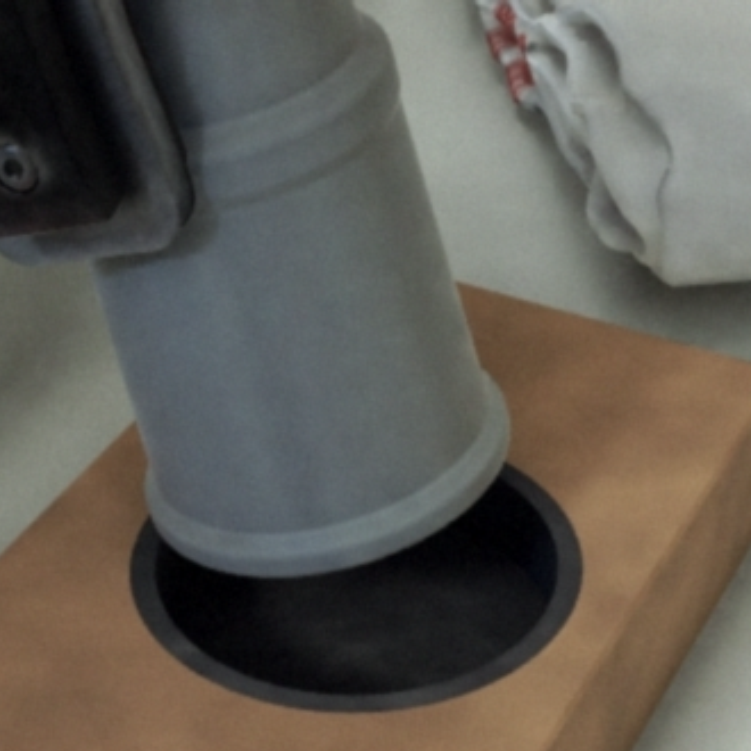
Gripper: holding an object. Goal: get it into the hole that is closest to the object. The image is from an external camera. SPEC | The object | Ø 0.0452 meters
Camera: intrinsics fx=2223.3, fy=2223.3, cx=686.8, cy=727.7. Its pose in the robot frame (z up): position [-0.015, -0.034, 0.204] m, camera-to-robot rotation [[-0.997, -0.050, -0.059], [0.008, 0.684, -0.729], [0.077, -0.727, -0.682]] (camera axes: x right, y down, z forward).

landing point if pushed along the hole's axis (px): [333, 506]
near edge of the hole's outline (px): [364, 695]
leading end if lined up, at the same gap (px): [358, 520]

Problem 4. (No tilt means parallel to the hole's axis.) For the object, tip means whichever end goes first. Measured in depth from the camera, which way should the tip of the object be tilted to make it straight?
Away from the camera
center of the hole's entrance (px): [359, 560]
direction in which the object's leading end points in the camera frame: [0.15, 0.74, 0.66]

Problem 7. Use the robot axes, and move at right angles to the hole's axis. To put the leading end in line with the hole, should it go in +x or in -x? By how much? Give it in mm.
4.2 mm -x
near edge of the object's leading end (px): [332, 576]

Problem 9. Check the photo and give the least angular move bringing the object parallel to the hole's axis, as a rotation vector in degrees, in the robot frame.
[-2, -13, 0]

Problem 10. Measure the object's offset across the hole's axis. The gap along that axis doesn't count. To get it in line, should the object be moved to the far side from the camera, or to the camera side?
To the camera side, 10.8 mm.

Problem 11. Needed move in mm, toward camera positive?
10.8 mm
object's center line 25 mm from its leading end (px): [277, 290]

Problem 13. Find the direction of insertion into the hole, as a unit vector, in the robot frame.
[0.00, 0.00, -1.00]
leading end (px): [332, 466]
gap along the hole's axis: 6.1 mm
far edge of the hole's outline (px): [354, 441]

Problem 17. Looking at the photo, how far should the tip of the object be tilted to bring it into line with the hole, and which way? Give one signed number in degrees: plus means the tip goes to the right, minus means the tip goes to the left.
-13°

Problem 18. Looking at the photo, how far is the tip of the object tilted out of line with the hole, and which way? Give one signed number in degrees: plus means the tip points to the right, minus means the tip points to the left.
13°
